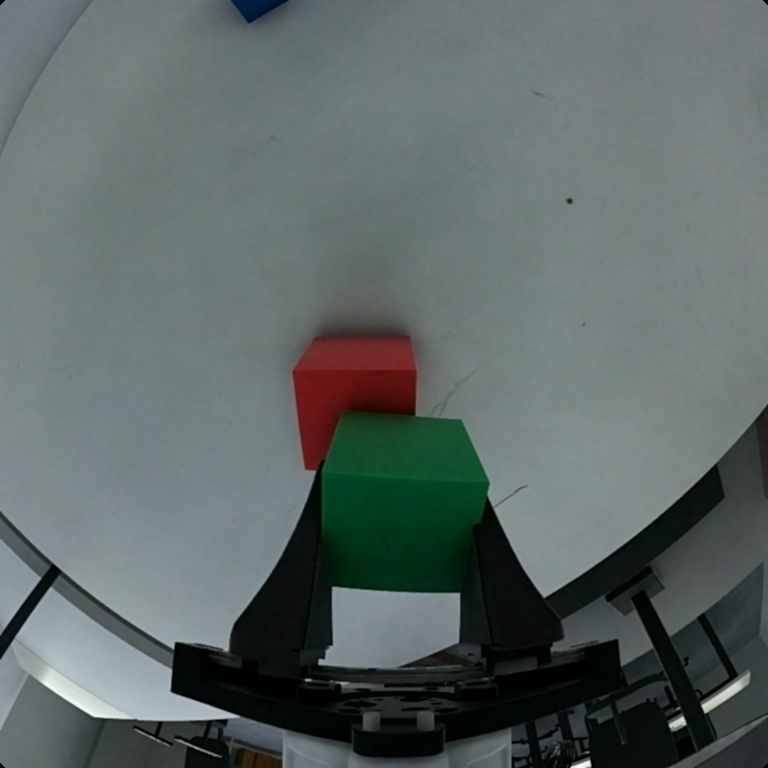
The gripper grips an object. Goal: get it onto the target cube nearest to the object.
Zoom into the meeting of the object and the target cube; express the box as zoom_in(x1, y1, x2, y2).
zoom_in(160, 310, 510, 660)
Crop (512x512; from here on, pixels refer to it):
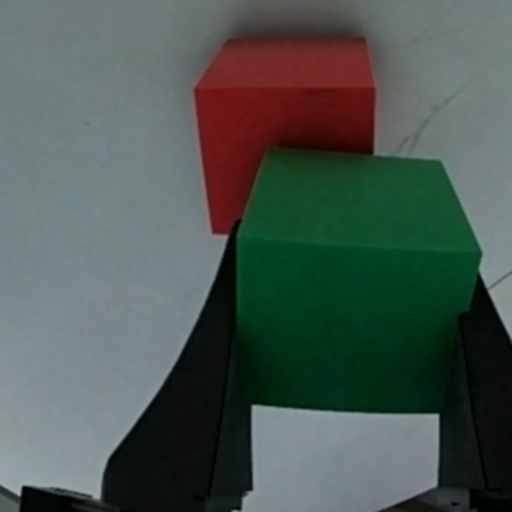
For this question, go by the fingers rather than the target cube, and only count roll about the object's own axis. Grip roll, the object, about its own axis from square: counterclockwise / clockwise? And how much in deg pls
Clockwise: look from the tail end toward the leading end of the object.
clockwise, 5°
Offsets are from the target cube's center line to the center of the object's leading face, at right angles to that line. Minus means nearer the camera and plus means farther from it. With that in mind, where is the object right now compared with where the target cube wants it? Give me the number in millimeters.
+17.8 mm
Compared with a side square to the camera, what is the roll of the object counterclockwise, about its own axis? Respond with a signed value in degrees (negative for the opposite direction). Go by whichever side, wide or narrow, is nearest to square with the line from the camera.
-7
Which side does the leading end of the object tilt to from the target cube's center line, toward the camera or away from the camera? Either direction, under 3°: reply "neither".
away
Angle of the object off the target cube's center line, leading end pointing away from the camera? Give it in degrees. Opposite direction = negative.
6
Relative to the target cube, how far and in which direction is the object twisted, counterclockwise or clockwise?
It's twisted 5° clockwise.
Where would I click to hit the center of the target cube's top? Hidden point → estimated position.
[286, 168]
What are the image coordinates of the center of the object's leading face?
[347, 229]
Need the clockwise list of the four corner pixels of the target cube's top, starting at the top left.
[192, 87], [376, 86], [371, 237], [211, 235]
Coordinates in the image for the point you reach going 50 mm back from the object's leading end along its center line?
[349, 339]
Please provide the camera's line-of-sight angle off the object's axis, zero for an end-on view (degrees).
30°
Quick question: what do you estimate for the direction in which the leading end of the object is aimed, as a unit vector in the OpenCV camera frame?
[0.02, -0.29, 0.96]
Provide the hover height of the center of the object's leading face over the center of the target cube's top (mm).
3.9 mm
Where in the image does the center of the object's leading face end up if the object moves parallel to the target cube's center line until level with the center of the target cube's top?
[346, 222]
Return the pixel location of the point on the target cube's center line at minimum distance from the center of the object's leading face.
[285, 174]
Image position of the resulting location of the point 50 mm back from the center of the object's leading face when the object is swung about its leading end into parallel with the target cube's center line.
[350, 356]
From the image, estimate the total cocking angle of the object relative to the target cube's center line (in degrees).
6°
